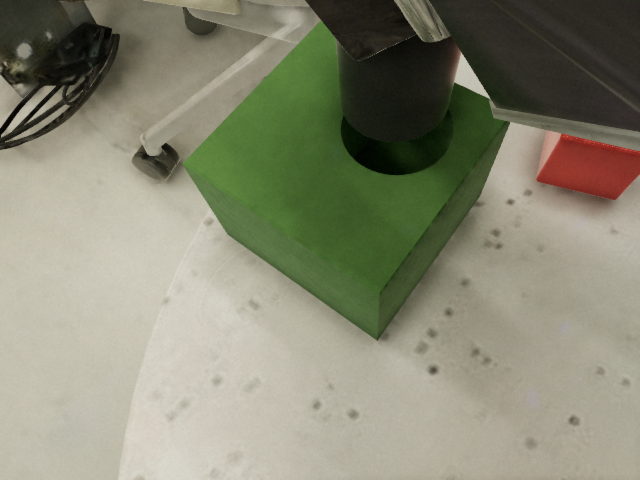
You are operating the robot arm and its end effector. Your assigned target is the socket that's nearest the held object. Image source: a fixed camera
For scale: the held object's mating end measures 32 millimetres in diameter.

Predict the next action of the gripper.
Move the held object 1 mm to the right and 7 mm toward the viewer. Then push it straight in.
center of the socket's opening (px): [396, 127]
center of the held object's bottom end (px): [393, 100]
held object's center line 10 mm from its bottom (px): [395, 75]
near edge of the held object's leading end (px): [390, 144]
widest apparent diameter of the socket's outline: 113 px
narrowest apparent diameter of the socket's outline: 91 px
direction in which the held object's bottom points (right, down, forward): [0.08, 0.44, 0.90]
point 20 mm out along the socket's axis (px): [400, 78]
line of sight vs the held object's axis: 42.0 degrees
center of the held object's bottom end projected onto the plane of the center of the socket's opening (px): [393, 107]
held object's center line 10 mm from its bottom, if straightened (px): [395, 76]
